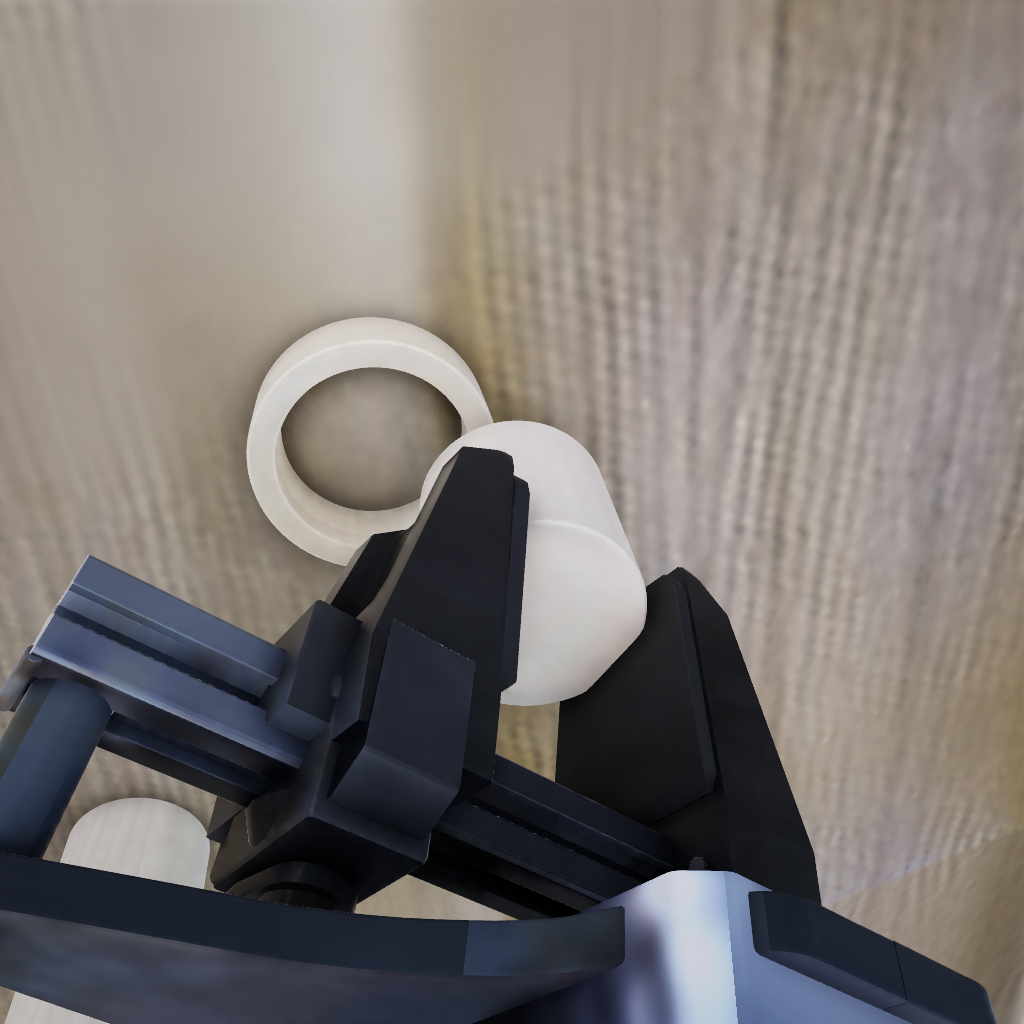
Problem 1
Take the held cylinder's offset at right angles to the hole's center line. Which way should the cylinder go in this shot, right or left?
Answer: It should go left.
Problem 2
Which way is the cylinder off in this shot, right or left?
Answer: It's off to the right.
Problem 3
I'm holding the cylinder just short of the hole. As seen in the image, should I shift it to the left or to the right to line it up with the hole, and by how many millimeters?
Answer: To the left, 20 mm
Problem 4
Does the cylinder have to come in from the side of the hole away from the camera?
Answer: Yes
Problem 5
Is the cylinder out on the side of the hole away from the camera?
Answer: Yes
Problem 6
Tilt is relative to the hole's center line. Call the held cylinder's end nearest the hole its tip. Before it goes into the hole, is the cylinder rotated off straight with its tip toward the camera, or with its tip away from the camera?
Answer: It's rotated with its tip toward the camera.
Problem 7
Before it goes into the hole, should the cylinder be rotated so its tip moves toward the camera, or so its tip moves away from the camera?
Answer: It should be rotated so its tip moves away from the camera.
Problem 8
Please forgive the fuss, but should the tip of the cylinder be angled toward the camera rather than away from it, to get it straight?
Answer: No
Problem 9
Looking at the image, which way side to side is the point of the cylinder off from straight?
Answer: Right
